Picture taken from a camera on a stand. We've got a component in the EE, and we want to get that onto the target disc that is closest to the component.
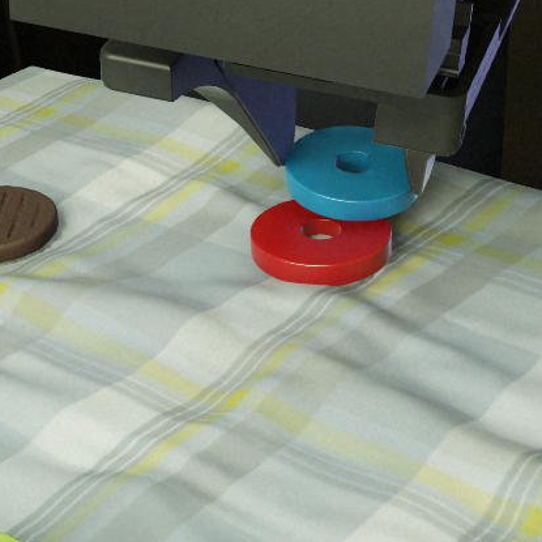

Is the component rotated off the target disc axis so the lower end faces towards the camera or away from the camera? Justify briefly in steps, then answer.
If it were straight, the component would be seen about 63° from end-on
It's seen about 56° from end-on
Its upper end leans 63 - 56 = 7° towards the camera, so its lower end points away from the camera
Answer: away
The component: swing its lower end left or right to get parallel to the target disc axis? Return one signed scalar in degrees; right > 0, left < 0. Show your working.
Lower end at (352, 182)
10 mm back along its center line: (354, 157)
If it were straight, that would be at (352, 155)
The difference has a component of 1.7 px right
At about 3.06 px/mm, that's 1.7 / 3.06 = 0.6 mm
Its upper end leans asin(0.6 / 10) = 3° that way, so its lower end points left
Answer: 3
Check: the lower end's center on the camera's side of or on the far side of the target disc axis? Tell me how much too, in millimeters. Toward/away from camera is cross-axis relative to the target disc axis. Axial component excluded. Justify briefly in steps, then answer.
Lower end at (352, 182), target disc at (320, 228)
Gap along the axis ≈ 4.0 mm
Pushed straight on, it lands at (352, 192)
Its miss has a component of 35.9 px away from the camera
Scale that way ≈ 1.47 px/mm
Offset = 35.9 / 1.47 = 24.4 mm
Answer: far side, 24.4 mm
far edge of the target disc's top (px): (321, 195)
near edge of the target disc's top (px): (320, 265)
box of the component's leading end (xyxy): [284, 145, 419, 222]
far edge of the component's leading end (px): (351, 145)
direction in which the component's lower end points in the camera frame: [-0.03, 0.81, 0.58]
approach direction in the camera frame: [0.02, 0.88, 0.47]
